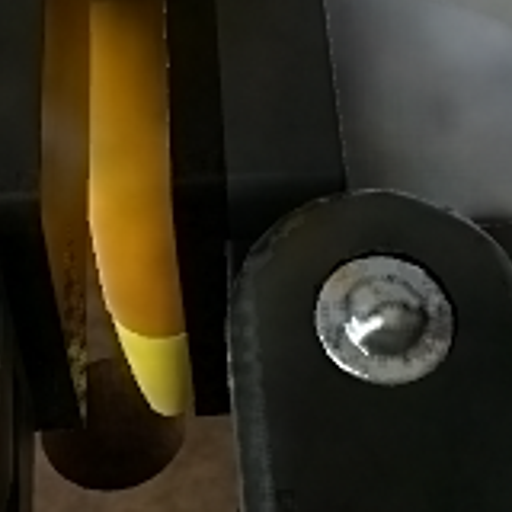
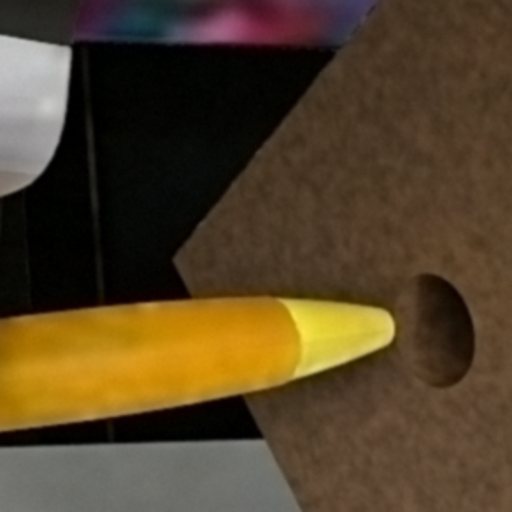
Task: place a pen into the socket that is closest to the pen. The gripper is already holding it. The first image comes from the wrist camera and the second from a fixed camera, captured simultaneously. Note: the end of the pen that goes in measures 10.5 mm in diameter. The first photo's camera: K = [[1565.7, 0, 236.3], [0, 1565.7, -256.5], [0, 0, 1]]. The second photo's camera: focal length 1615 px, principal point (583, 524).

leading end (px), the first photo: (171, 393)
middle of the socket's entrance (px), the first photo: (114, 421)
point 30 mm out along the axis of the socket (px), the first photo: (79, 186)
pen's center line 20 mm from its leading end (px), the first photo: (159, 254)
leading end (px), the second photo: (383, 327)
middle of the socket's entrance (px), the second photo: (433, 331)
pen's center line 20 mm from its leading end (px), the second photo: (239, 345)
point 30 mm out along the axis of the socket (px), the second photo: (216, 382)
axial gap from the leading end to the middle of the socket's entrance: 2.8 mm
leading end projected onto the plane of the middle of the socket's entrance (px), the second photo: (401, 323)
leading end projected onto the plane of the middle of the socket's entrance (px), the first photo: (173, 413)

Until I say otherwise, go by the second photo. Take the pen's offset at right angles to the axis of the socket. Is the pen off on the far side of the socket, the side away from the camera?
Yes

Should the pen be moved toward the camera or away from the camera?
toward the camera

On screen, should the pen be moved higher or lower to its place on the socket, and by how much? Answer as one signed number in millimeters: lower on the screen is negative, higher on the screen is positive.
-1.7 mm

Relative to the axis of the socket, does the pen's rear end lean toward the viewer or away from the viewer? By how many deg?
0.5° toward

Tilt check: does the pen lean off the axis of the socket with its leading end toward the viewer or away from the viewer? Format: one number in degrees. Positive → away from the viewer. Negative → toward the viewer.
0.5

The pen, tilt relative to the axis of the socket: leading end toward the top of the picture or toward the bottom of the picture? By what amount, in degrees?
4.2° down

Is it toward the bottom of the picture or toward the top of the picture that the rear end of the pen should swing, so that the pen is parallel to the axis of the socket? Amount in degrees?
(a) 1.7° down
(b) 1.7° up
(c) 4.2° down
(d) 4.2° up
c
